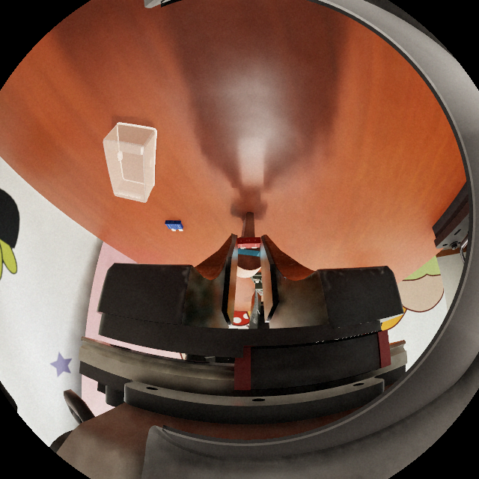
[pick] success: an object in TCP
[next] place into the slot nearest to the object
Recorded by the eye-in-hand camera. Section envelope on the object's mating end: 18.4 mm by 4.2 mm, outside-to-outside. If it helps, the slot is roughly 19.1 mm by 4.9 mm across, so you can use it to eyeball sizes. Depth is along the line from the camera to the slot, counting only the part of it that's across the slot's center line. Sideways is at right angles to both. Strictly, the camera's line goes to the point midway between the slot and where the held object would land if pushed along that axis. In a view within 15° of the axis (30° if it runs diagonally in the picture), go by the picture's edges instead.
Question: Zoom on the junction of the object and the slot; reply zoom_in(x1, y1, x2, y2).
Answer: zoom_in(210, 200, 310, 300)
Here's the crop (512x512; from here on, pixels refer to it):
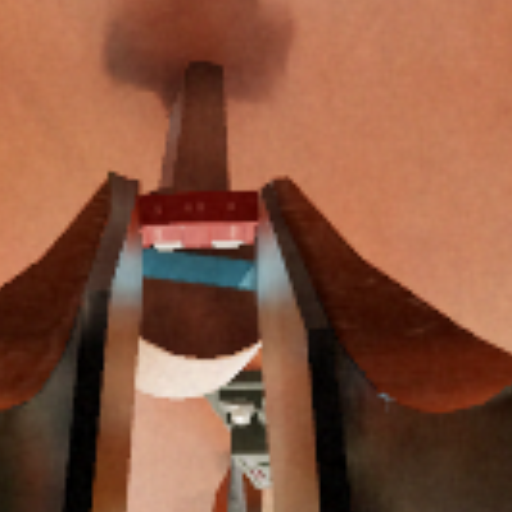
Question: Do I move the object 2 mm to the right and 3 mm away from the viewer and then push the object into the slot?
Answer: No. That move goes the wrong way. Tilt the object's rear end 9 degrees to the right and 13 degrees away from the viewer, pivoting on its leading end. Turn it 5 degrees clockwise, as seen from its rear end. Shift the object 2 mm to the right and 3 mm toward the viewer. Then guide it straight in.
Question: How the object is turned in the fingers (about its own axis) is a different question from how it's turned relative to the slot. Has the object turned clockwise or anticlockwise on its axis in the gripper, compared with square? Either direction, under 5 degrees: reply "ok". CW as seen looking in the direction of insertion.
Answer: ok
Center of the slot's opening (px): [197, 268]
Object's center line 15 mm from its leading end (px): [195, 217]
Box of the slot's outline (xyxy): [140, 248, 252, 288]
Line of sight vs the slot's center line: 27 degrees
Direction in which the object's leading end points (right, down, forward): [0.07, 0.34, 0.94]
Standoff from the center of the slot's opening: 2 mm
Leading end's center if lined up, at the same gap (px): [199, 265]
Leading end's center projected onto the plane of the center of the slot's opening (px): [195, 250]
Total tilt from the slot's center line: 16 degrees
